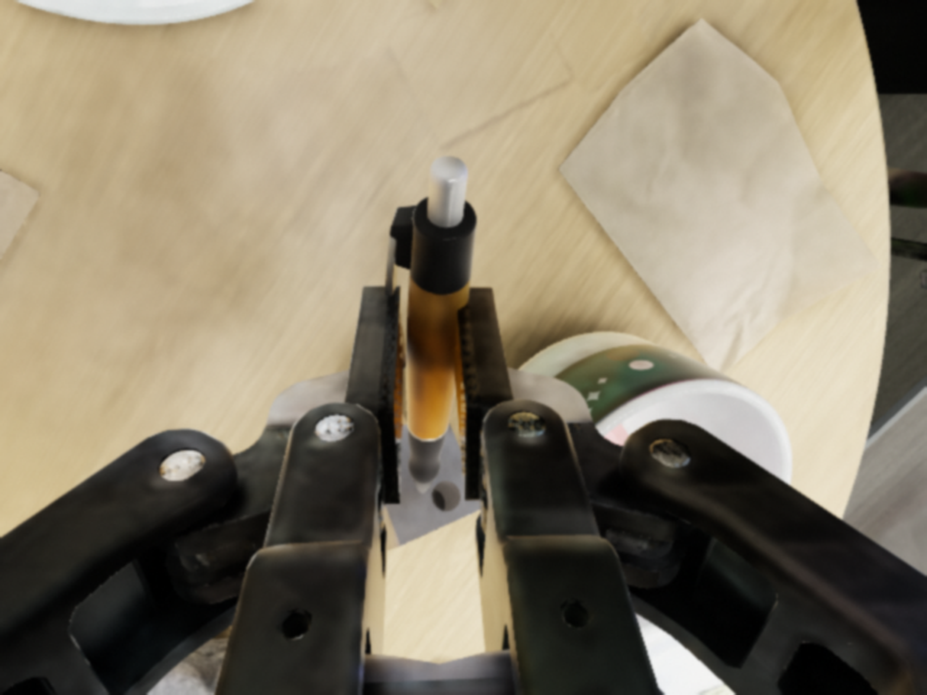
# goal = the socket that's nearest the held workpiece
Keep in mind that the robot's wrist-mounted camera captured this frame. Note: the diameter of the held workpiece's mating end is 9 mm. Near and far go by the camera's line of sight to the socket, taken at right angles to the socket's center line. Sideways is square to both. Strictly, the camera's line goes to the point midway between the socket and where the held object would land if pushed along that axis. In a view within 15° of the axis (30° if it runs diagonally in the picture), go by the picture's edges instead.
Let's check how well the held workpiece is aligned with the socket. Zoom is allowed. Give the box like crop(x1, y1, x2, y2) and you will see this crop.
crop(340, 450, 490, 600)
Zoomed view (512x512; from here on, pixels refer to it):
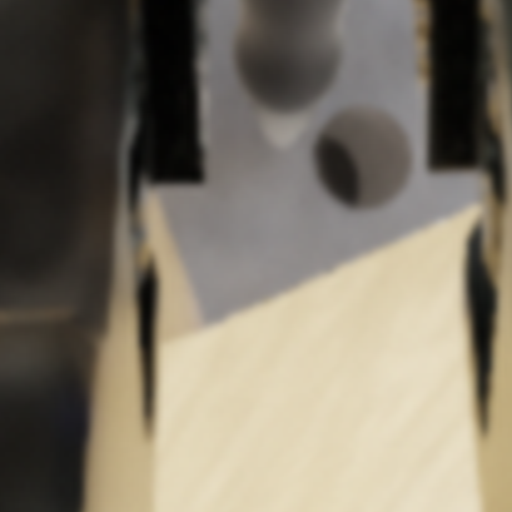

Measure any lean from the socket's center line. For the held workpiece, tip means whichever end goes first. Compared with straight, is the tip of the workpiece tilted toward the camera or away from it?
The tip is tilted 8° away from the camera.

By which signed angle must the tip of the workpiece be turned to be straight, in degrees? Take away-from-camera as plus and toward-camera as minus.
-8°

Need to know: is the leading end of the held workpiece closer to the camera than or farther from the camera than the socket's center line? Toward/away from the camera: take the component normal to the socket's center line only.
Closer

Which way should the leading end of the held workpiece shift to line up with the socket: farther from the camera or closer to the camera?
Farther

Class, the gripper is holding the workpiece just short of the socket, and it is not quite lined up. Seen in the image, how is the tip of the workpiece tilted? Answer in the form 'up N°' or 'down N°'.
down 16°

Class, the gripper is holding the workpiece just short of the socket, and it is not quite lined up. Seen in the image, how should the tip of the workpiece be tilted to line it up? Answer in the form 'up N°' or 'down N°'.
up 16°

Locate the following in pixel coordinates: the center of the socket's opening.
[363, 157]

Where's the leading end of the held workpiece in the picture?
[281, 134]

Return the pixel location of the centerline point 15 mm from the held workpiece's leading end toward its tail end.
[286, 78]

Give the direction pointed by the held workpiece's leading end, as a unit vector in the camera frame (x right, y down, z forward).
[-0.08, 0.54, 0.84]

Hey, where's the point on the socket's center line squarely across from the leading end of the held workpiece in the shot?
[376, 150]

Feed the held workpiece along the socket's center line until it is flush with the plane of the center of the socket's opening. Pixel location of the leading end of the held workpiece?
[270, 140]

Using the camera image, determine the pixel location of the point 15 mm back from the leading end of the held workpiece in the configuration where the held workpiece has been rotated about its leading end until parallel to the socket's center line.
[326, 107]
